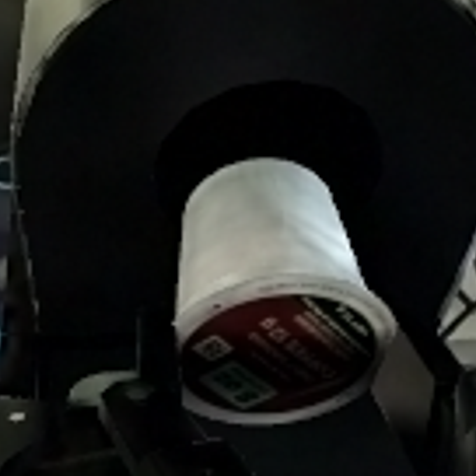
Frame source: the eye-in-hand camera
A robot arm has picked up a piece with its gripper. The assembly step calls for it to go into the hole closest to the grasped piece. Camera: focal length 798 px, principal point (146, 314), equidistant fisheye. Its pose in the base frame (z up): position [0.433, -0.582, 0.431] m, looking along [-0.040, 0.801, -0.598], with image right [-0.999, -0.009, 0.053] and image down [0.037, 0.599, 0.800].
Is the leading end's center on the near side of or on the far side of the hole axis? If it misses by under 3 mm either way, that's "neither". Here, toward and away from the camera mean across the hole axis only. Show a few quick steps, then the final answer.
Leading end at (257, 211), hole at (269, 173)
Gap along the axis ≈ 2.7 mm
Pushed straight in, it lands at (255, 203)
Its miss has a component of 26.1 px to the far side
Scale that way ≈ 2.91 px/mm
Offset = 26.1 / 2.91 = 9.0 mm
So: far side
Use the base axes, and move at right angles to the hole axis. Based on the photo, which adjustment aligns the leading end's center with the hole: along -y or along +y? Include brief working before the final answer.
Move right ≈ 4.8 mm, along [-0.96, -0.26, 0.00]
Move to the far side ≈ -9.0 mm, along [-0.26, 0.96, 0.00]
y: 4.8 × -0.26 + -9.0 × 0.96 = -9.9 mm
So: -y
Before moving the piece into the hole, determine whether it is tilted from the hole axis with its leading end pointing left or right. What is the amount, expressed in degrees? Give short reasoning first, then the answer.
Leading end at (257, 211)
30 mm back along its center line: (270, 304)
If it were straight, that would be at (276, 309)
The difference has a component of 4.6 px left
At about 4.55 px/mm, that's 4.6 / 4.55 = 1.0 mm
Its back end leans asin(1.0 / 30) = 2° that way, so its leading end points right
So: right, 2°
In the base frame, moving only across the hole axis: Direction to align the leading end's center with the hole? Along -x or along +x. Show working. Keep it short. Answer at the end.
Move right ≈ 4.8 mm, along [-0.96, -0.26, 0.00]
Move to the far side ≈ -9.0 mm, along [-0.26, 0.96, 0.00]
x: 4.8 × -0.96 + -9.0 × -0.26 = -2.3 mm
So: -x
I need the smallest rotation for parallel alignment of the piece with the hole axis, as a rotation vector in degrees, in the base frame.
[-3, -3, 0]
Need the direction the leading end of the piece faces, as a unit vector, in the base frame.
[-0.05, 0.05, -1.00]
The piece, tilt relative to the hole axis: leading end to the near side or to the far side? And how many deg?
far side, 4°
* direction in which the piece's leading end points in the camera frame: [0.00, -0.77, 0.64]
